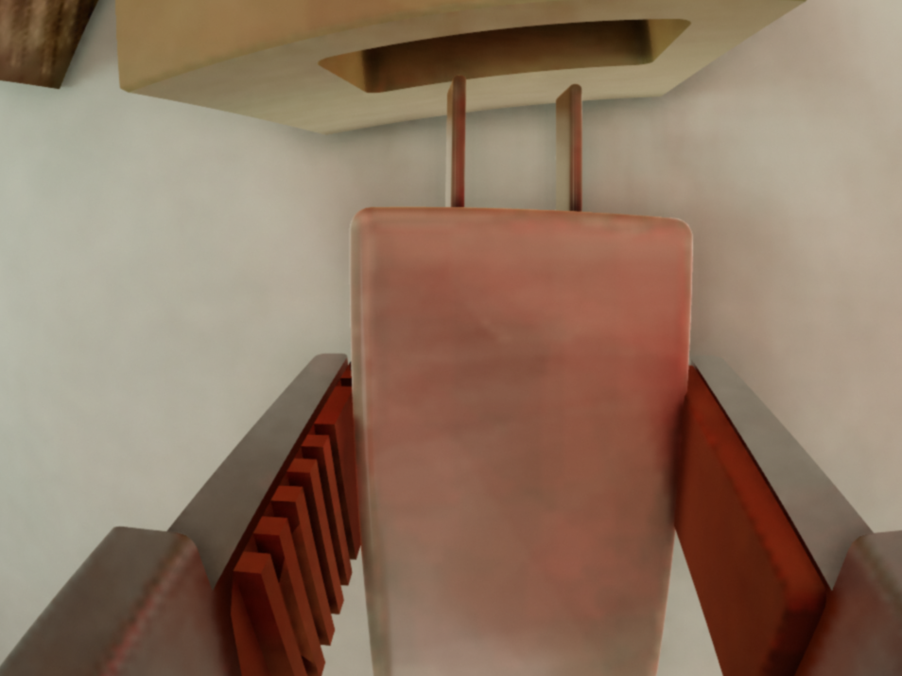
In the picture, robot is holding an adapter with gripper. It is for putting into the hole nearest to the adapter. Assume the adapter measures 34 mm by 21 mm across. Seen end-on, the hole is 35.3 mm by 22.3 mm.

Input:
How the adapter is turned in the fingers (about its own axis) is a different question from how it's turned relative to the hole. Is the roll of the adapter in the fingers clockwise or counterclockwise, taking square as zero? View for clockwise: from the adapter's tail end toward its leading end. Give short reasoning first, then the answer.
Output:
Across its leading end, its midline runs from [450, 82] to [574, 91]
Square in the fingers, that would run from [449, 86] to [577, 87]
So it's rolled about 12° clockwise
=> clockwise
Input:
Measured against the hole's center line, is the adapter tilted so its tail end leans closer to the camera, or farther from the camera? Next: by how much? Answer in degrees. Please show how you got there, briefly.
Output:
If it were straight, the adapter would be seen about 80° from end-on
It's seen about 72° from end-on
Its tail end leans 80 - 72 = 8° closer to the camera, so its leading end points farther from the camera
=> 8 degrees closer
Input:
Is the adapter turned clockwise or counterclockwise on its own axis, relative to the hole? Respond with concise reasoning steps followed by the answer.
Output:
Across its leading end, its midline runs from [450, 82] to [574, 91]
Matched to the hole, that would run from [450, 87] to [577, 87]
So it's rolled about 14° clockwise
=> clockwise
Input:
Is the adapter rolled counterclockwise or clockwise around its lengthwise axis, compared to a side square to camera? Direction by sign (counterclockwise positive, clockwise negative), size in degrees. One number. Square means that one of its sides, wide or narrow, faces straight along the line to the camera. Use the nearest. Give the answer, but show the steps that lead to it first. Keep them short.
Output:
Across its leading end, its midline runs from [450, 82] to [574, 91]
Square to the camera, that would run from [449, 86] to [577, 87]
So it's rolled about 12° clockwise
=> -12
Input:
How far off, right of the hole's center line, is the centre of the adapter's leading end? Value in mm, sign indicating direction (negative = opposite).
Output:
0.4
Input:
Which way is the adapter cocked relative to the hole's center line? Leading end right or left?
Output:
right
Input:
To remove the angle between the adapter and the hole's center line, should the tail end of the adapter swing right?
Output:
yes
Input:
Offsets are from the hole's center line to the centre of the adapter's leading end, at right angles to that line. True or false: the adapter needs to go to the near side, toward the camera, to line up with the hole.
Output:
True
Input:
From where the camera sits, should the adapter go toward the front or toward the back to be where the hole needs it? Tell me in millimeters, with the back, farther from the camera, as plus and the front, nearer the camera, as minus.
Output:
-2.9 mm
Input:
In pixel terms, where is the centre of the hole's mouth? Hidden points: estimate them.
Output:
[506, 55]
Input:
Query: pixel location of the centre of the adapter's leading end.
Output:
[513, 85]
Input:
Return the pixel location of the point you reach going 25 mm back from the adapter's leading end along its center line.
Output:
[511, 309]
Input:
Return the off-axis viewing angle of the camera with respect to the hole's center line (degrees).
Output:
77
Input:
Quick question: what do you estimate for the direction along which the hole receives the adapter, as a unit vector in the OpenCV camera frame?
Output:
[-0.11, -0.94, -0.31]
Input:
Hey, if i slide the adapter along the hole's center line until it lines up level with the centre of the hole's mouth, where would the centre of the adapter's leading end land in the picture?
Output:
[510, 60]
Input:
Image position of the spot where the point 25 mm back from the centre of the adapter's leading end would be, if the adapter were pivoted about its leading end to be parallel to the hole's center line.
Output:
[536, 304]
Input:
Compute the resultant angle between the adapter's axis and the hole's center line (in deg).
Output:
10
